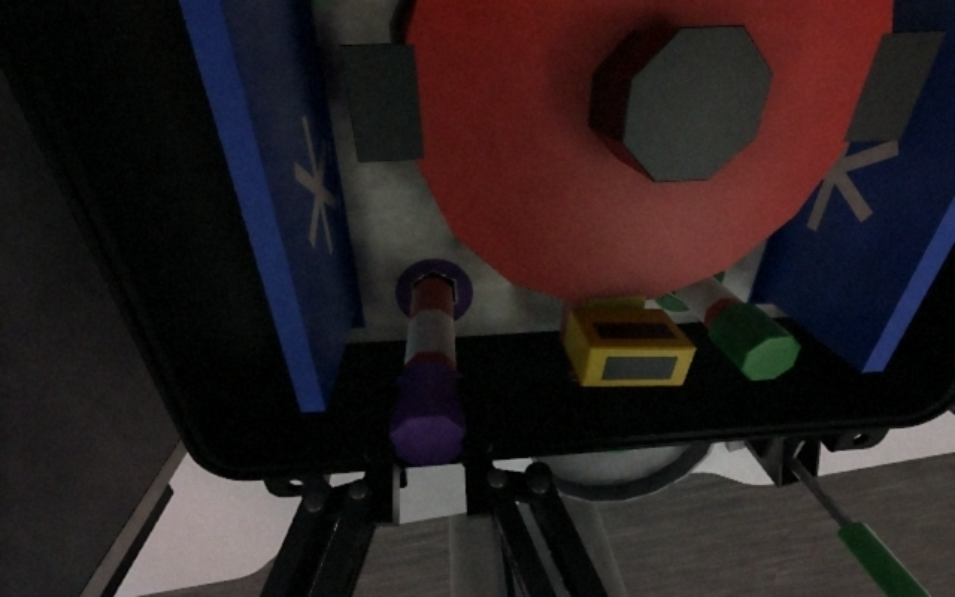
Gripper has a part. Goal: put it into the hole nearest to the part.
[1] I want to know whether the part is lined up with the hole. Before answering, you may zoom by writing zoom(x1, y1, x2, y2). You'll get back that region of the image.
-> zoom(340, 210, 510, 380)
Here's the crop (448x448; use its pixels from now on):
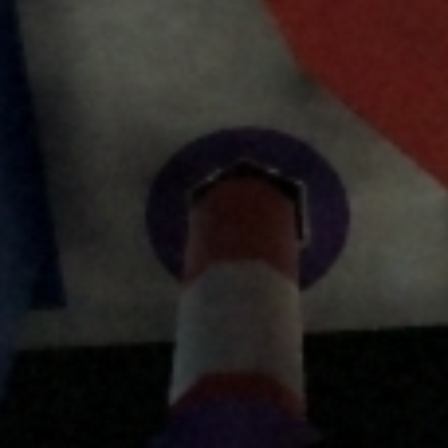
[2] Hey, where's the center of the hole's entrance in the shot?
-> (248, 220)
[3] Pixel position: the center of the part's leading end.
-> (245, 197)
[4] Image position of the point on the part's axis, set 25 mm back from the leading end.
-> (242, 282)
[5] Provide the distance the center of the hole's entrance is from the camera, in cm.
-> 19.1 cm
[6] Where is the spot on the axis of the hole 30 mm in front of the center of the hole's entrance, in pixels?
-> (247, 324)
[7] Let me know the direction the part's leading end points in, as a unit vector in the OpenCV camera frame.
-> [-0.07, -0.50, 0.86]
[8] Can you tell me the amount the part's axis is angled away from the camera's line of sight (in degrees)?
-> 28.3
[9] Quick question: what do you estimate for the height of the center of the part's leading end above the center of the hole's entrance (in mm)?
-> 2.9
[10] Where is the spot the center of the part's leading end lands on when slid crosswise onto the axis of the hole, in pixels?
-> (248, 229)
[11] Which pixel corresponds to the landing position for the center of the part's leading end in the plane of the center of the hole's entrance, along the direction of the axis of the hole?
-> (245, 188)
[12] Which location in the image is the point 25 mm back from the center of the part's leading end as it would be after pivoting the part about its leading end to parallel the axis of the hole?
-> (244, 281)
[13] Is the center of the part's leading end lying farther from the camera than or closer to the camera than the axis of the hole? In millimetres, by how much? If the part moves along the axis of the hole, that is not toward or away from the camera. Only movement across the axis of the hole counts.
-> 5.8 mm closer
